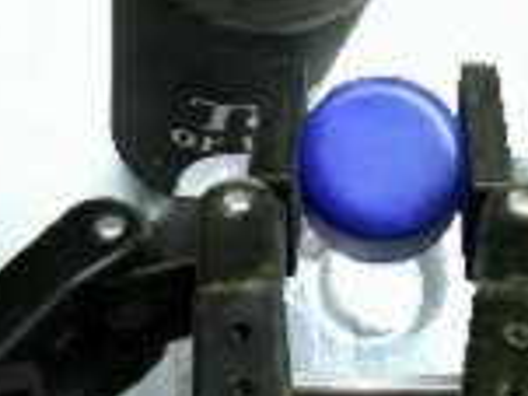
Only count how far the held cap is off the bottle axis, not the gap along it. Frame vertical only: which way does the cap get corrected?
Toward the bottom
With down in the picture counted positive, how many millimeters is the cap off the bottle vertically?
-15.4 mm
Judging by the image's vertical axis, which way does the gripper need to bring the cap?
Down
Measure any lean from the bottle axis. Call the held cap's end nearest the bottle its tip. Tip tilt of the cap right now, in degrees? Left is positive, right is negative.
-14°
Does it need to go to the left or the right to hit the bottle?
right
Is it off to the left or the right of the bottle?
left
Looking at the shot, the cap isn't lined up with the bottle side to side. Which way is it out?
Left
